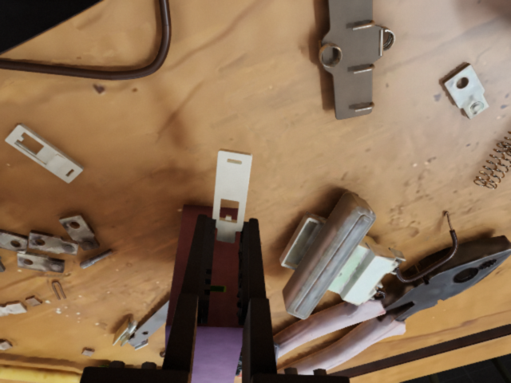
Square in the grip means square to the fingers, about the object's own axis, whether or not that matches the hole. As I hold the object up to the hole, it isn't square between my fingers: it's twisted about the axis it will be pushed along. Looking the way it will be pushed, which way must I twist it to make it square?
Counterclockwise

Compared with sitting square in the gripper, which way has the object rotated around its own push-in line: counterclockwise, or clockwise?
It has rotated clockwise, by 9 degrees.

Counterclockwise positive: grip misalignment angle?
-9°

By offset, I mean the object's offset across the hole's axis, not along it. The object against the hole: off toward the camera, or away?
away

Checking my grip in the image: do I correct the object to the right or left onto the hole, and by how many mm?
Left, 4.3 mm

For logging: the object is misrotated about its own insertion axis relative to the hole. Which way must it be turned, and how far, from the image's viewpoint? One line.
counterclockwise 11 degrees

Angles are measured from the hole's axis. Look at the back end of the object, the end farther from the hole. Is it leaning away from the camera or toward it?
Away
